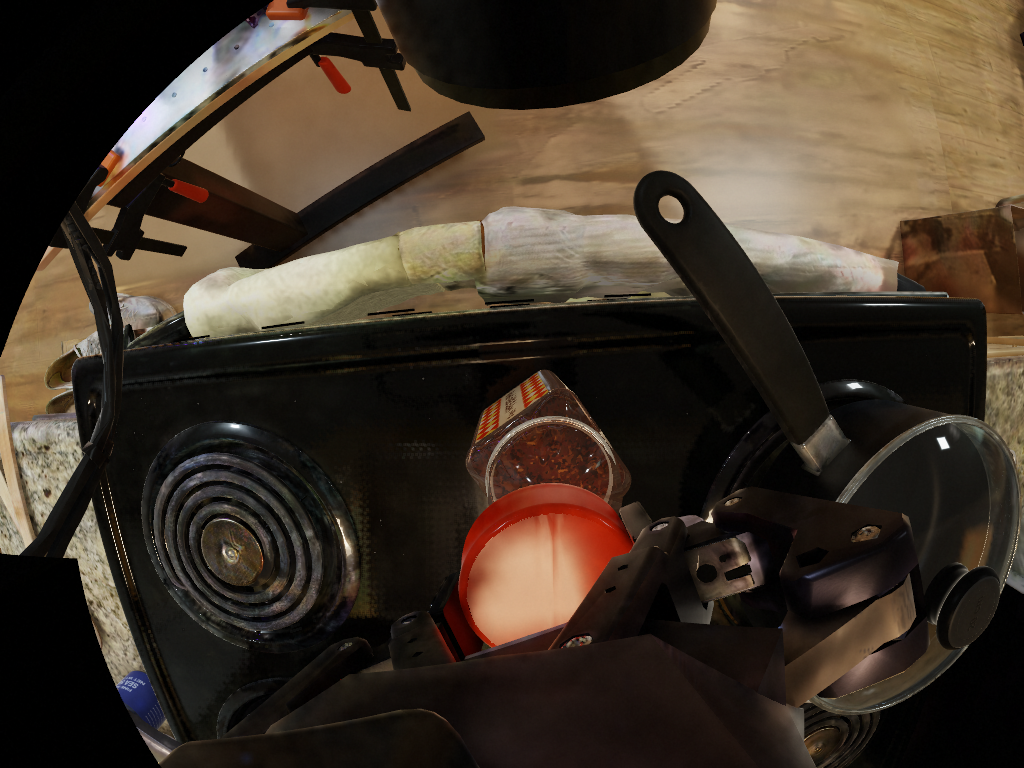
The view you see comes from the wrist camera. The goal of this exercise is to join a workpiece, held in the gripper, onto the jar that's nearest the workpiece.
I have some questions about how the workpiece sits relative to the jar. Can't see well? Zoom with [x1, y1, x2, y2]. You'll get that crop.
[410, 390, 710, 690]
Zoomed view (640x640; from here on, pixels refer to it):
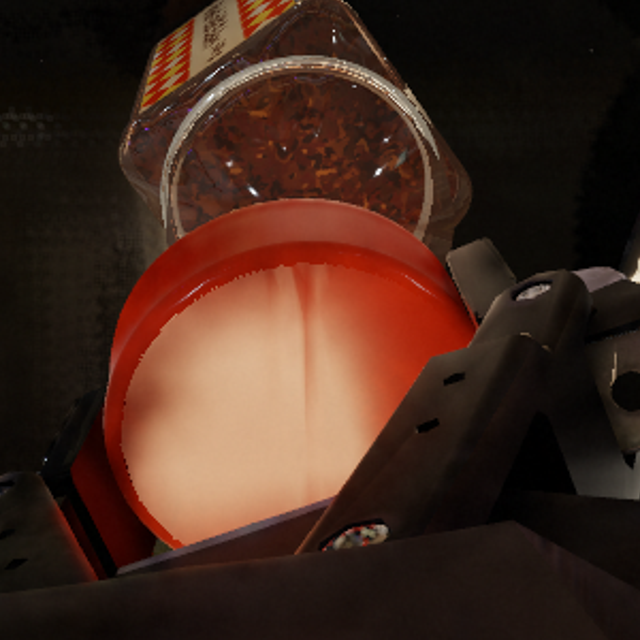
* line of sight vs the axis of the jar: 19 degrees
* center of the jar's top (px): (312, 229)
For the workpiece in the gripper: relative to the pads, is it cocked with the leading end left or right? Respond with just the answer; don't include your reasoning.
left
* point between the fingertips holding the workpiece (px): (304, 372)
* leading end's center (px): (292, 366)
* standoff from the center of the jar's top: 25 mm
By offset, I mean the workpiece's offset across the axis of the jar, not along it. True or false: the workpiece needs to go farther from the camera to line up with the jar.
False
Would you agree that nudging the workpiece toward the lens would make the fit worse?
No
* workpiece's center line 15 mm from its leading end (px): (299, 410)
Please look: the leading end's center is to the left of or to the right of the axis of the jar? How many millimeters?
8 mm left
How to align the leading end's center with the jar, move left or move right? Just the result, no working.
right
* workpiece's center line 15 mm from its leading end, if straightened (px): (299, 410)
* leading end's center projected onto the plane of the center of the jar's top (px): (283, 307)
